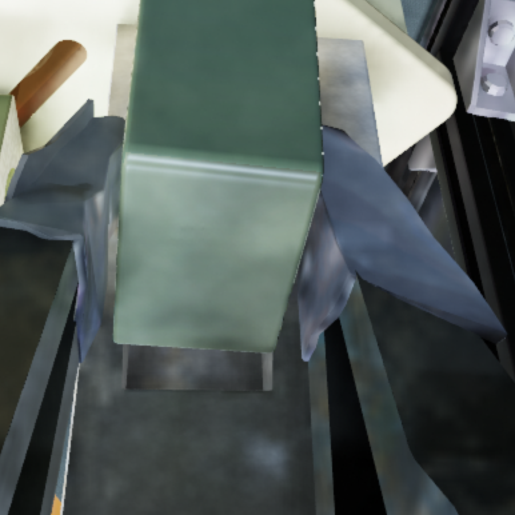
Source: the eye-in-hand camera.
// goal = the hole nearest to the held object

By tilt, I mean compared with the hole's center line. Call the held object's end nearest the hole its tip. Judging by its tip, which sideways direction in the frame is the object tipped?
Left

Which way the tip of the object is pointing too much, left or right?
It points too much to the left.

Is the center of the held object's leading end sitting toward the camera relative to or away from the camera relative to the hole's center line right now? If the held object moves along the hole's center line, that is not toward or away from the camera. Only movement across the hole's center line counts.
toward

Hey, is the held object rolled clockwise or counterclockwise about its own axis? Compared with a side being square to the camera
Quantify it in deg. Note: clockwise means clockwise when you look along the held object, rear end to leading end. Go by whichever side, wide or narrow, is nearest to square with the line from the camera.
counterclockwise, 5°

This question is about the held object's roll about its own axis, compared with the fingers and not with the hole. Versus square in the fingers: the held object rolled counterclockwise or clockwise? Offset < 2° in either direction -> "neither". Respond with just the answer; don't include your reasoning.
neither

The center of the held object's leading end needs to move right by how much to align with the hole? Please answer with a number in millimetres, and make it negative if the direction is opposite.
0.5

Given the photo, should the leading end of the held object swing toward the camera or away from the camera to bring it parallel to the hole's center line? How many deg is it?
toward, 4°

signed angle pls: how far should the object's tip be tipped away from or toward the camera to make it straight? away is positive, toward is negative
-4°
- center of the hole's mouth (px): (199, 289)
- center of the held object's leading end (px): (198, 243)
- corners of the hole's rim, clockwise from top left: (133, 201), (267, 206), (275, 390), (118, 389)
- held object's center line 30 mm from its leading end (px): (221, 91)
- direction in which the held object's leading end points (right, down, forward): [-0.20, 0.62, 0.76]
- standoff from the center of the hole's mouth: 19.0 mm
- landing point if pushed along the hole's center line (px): (194, 323)
